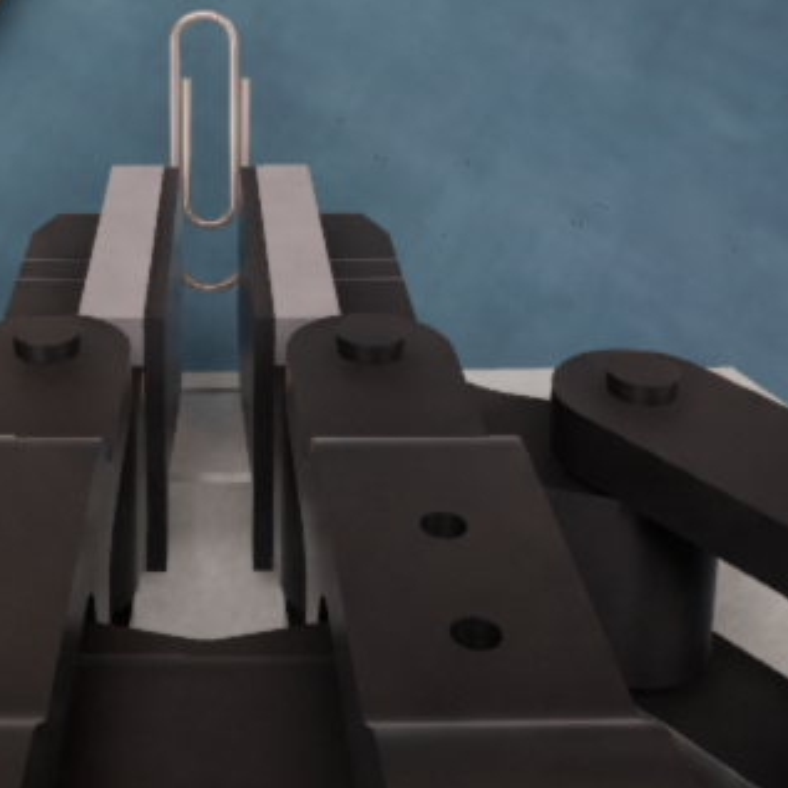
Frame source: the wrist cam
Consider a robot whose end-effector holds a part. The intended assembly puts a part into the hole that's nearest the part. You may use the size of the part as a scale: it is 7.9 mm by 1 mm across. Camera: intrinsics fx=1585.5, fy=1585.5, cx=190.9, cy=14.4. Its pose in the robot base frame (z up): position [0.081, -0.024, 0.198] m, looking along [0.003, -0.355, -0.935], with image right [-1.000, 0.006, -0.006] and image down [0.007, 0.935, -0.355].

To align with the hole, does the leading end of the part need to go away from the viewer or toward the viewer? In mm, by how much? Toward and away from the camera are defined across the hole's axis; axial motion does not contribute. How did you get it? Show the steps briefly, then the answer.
Leading end at [210, 292], hole at [194, 391]
Gap along the axis ≈ 9.5 mm
Pushed straight in, it lands at [211, 387]
Its miss has a component of 4.0 px away from the viewer
Scale that way ≈ 2.48 px/mm
Offset = 4.0 / 2.48 = 1.6 mm
Answer: Toward, 1.6 mm

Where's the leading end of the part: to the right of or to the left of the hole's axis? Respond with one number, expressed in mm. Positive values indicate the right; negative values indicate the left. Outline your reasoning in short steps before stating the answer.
Leading end at [210, 292], hole at [194, 391]
Gap along the axis ≈ 9.5 mm
Pushed straight in, it lands at [211, 387]
Its miss has a component of 16.8 px to the right
Scale that way ≈ 10.02 px/mm
Offset = 16.8 / 10.02 = 1.7 mm
Answer: 1.7

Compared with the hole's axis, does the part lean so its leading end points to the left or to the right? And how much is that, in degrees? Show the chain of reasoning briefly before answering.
Leading end at [210, 292]
20 mm back along its center line: [209, 96]
If it were straight, that would be at [208, 93]
The difference has a component of 0.6 px to the right
At about 10.07 px/mm, that's 0.6 / 10.07 = 0.1 mm
Its rear end leans asin(0.1 / 20) = 0° that way
Answer: 0°

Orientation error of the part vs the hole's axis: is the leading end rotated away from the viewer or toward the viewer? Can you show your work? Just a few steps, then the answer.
If it were straight, the part would be seen about 79° from end-on
It's seen about 72° from end-on
Its rear end leans 79 - 72 = 7° toward the viewer, so its leading end points away from the viewer
Answer: Away

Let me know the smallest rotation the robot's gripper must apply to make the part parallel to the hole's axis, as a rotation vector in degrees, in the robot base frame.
[7, 0, 0]

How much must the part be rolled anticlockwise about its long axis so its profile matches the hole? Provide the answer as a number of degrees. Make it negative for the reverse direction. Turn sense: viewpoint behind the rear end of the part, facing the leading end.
1

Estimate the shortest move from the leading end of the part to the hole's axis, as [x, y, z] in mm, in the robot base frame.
[1.7, 0.6, 1.5]

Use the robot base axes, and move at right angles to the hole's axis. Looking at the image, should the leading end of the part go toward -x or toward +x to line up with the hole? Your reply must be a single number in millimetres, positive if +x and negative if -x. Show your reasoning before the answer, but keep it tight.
Move to the right ≈ -1.7 mm, along [-1.00, 0.00, 0.00]
Move away from the viewer ≈ -1.6 mm, along [0.00, -0.37, -0.93]
x: -1.7 × -1.0 + -1.6 × 0.0 = 1.7 mm
Answer: 1.7

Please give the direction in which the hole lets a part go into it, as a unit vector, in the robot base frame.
[0.00, 0.93, -0.37]

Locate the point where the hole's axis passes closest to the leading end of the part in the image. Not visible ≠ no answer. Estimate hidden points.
[193, 295]
